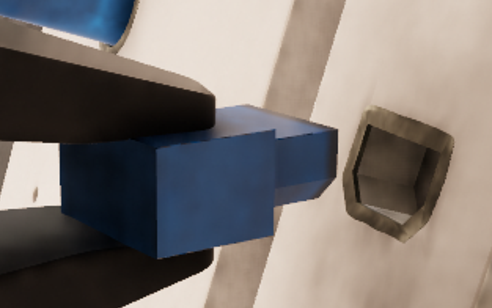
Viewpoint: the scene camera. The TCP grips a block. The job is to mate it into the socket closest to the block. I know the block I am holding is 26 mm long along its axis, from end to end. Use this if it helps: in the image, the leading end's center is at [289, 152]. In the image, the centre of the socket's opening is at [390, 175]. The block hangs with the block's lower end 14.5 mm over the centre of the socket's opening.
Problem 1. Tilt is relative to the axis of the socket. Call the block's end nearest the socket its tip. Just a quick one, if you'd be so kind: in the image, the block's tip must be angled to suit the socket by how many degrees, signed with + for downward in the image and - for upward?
+18°
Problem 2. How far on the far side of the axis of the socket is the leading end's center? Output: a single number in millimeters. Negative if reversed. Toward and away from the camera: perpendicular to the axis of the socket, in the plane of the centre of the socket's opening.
-0.4
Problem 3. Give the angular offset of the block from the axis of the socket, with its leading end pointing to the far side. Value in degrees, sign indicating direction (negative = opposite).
12
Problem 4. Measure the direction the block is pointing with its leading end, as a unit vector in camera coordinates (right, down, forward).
[0.84, -0.19, 0.51]
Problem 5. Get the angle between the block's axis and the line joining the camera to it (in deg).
53°
